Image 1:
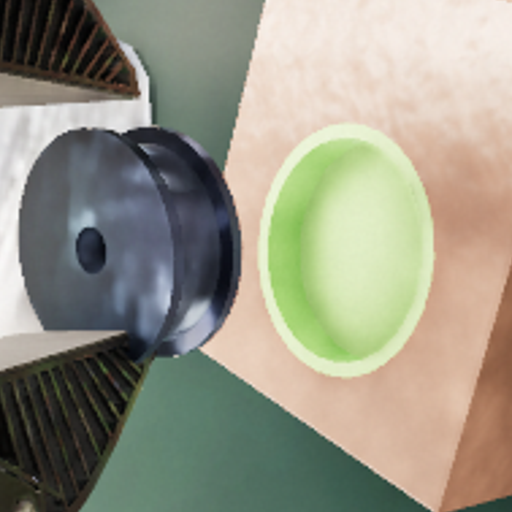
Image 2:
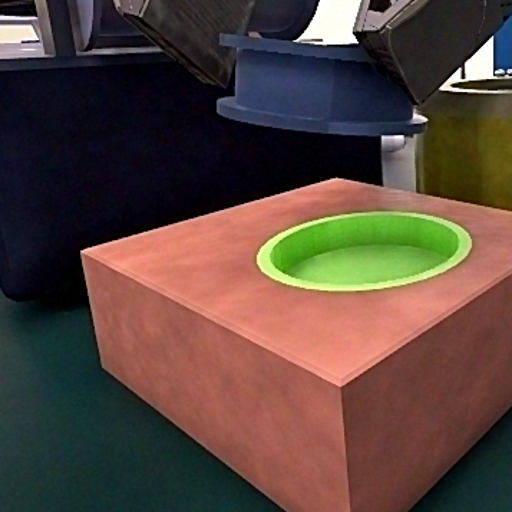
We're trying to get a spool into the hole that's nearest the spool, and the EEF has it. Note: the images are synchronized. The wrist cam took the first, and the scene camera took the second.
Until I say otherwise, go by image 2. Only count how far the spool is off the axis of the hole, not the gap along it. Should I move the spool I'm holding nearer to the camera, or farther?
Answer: I should move it farther.

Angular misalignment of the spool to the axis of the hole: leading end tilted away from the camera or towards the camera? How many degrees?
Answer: towards, 1.3°

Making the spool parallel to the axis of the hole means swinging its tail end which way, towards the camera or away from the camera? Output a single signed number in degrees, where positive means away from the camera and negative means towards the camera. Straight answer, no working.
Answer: -1.3

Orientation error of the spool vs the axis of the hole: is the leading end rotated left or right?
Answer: left
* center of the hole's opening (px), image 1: (340,249)
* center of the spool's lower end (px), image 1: (161,241)
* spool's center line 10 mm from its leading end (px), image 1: (112,247)
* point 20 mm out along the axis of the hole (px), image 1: (256,248)
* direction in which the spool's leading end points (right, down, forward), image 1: [0.53, -0.08, 0.85]
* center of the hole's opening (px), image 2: (366,244)
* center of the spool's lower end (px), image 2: (325,118)
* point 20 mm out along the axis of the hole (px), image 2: (361,159)
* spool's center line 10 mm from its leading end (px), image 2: (329,68)
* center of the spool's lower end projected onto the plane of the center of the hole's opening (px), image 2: (336,264)
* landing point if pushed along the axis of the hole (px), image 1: (297,243)
